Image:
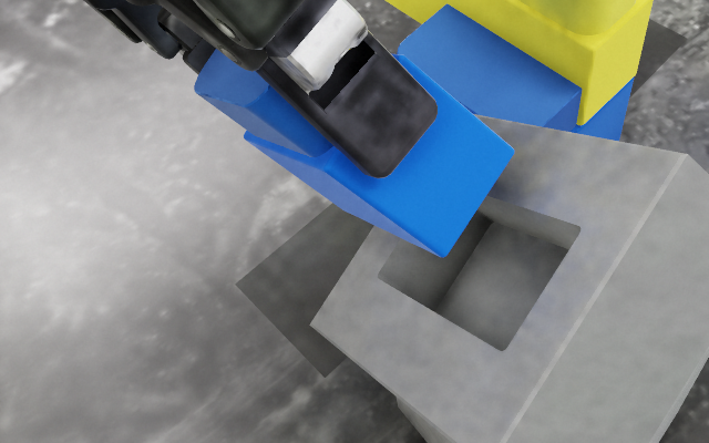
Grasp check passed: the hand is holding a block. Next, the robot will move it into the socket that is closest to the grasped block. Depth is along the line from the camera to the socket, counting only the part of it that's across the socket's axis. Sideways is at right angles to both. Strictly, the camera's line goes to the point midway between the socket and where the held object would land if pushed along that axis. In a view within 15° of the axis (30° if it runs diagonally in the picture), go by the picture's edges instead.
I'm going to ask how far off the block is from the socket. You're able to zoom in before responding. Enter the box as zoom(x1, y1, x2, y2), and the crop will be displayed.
zoom(250, 10, 640, 400)
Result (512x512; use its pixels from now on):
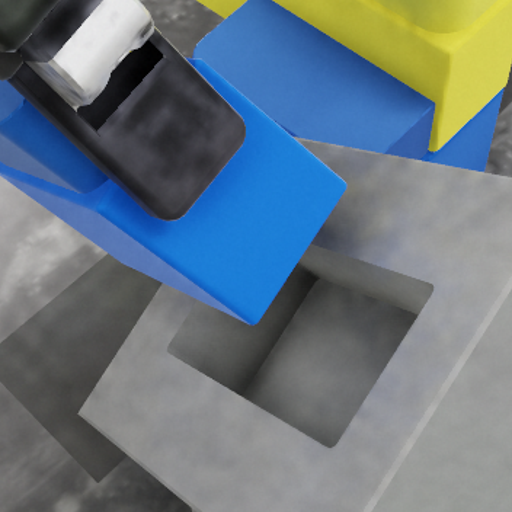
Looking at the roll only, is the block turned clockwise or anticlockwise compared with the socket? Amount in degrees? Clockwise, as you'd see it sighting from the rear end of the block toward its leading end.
0°
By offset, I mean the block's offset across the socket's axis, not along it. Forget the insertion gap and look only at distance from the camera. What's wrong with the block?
Too far from the camera.
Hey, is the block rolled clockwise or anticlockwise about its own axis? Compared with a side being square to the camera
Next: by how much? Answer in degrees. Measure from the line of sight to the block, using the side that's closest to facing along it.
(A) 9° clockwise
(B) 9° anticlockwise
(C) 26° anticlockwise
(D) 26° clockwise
B
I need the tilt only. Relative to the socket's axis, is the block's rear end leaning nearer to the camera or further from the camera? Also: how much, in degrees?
Further, 1°
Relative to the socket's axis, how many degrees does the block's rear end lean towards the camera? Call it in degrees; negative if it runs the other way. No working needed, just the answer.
-1
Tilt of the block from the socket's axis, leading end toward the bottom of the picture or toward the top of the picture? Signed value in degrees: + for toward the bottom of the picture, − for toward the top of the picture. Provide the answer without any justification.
1
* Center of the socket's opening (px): (284, 322)
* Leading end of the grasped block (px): (222, 227)
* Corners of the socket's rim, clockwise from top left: (247, 223), (437, 285), (332, 450), (164, 350)
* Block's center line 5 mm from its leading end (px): (205, 213)
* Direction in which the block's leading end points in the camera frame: [0.73, 0.52, 0.44]
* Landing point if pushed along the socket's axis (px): (251, 249)
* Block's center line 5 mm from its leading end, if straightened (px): (205, 214)
